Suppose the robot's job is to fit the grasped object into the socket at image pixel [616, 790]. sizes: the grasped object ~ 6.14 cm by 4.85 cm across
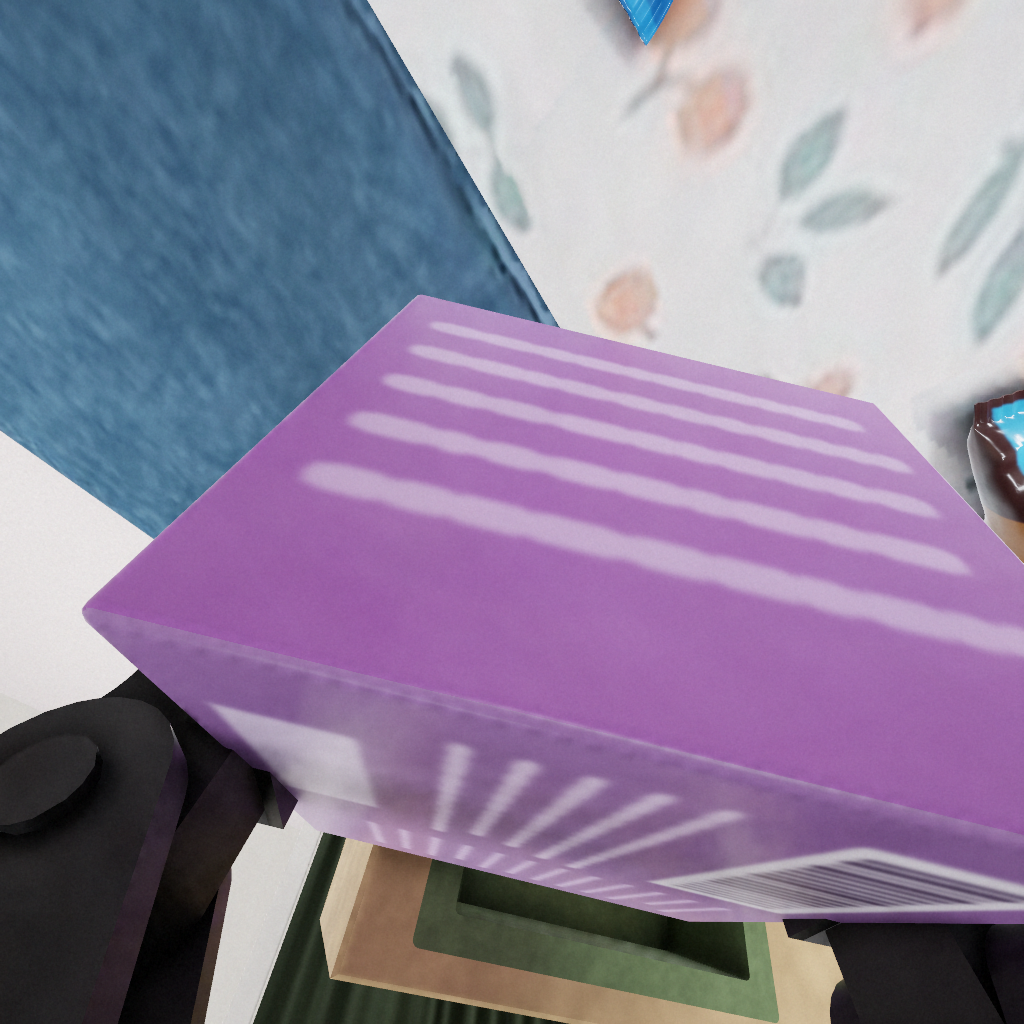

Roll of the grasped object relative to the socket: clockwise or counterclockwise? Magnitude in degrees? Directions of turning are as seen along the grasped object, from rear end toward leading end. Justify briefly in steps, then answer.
Across its leading end, its midline runs from (374, 680) to (674, 753)
Matched to the socket, that would run from (374, 680) to (674, 752)
So it's rolled about 0°
Answer: 0 degrees

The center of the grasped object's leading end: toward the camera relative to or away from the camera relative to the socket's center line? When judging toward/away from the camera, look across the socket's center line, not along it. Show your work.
Leading end at (524, 716), socket at (616, 790)
Gap along the axis ≈ 9.9 mm
Pushed straight in, it lands at (505, 724)
Its miss has a component of 94.7 px toward the camera
Scale that way ≈ 4.01 px/mm
Offset = 94.7 / 4.01 = 23.6 mm
Answer: Toward

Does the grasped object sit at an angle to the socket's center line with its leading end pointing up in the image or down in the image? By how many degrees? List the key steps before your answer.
Leading end at (524, 716)
50 mm back along its center line: (605, 565)
If it were straight, that would be at (709, 634)
The difference has a component of 83.1 px up in the image
At about 9.09 px/mm, that's 83.1 / 9.09 = 9.1 mm
Its rear end leans asin(9.1 / 50) = 10° that way, so its leading end points down in the image
Answer: Down, 10 degrees

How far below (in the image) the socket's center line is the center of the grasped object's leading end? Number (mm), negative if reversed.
-16.5

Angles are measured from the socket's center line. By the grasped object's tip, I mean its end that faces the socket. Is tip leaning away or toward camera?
away

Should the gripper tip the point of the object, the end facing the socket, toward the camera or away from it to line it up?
Toward the camera
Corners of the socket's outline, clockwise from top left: (510, 638), (717, 714), (750, 981), (454, 913)
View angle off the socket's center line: 34 degrees
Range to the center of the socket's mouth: 11.2 cm
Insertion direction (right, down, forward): [-0.38, 0.55, 0.74]
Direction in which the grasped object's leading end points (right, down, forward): [-0.17, 0.69, 0.70]
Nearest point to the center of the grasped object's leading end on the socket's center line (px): (644, 788)
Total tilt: 15 degrees
